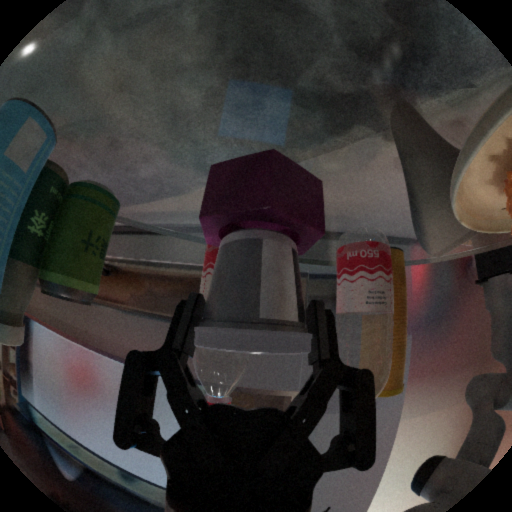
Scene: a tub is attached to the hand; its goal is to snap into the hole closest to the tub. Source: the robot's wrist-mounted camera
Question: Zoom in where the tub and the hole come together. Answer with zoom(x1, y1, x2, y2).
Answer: zoom(90, 130, 350, 390)
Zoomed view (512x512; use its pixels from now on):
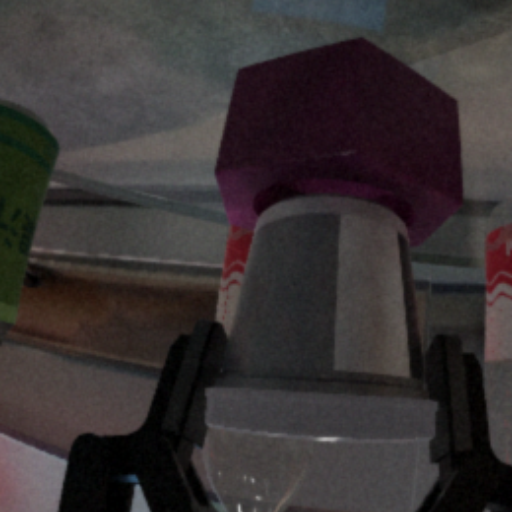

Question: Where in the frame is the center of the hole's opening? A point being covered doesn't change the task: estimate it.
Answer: (333, 215)

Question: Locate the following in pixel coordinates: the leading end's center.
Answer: (332, 229)

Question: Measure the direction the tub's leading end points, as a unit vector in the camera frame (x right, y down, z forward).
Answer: [0.06, -0.92, 0.39]

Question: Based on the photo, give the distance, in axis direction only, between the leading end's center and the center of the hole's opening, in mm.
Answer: 9.7

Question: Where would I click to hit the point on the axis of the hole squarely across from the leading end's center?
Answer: (331, 239)

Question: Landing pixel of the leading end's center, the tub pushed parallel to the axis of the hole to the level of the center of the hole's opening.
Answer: (334, 203)

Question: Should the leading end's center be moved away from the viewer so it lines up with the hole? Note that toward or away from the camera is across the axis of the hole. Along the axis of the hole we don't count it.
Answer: Yes

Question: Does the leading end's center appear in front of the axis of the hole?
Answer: Yes

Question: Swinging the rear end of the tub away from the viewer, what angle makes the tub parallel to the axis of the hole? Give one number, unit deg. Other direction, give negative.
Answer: 6

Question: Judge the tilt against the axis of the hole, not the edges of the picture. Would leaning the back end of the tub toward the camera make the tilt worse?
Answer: Yes

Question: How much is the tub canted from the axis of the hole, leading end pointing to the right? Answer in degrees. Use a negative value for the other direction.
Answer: -1

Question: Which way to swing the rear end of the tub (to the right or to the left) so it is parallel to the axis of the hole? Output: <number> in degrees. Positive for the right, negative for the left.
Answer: -1

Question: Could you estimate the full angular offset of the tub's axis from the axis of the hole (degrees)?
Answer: 6
